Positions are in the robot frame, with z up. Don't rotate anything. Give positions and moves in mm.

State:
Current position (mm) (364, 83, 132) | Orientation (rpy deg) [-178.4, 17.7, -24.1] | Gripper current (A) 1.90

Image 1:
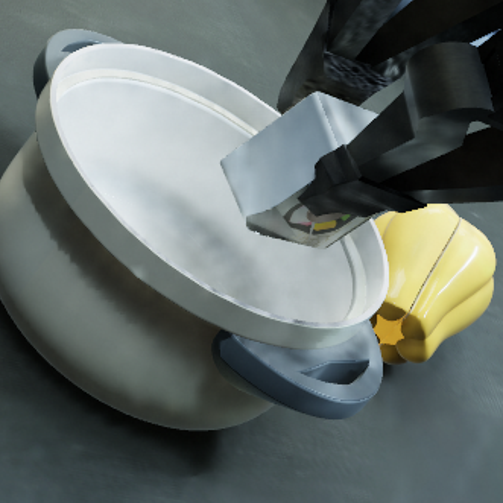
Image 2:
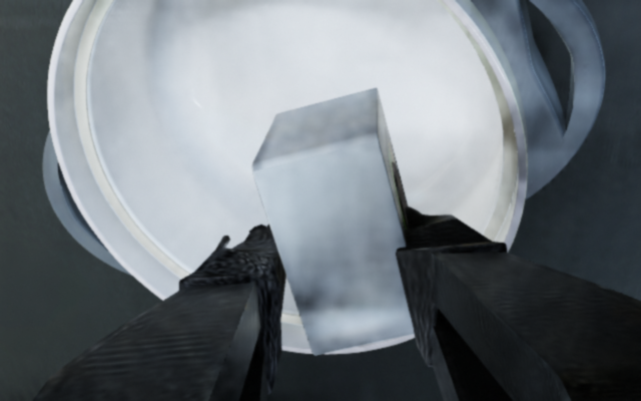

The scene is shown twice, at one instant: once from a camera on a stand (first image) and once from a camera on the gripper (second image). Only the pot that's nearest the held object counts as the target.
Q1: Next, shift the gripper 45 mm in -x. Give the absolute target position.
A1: (319, 83, 132)
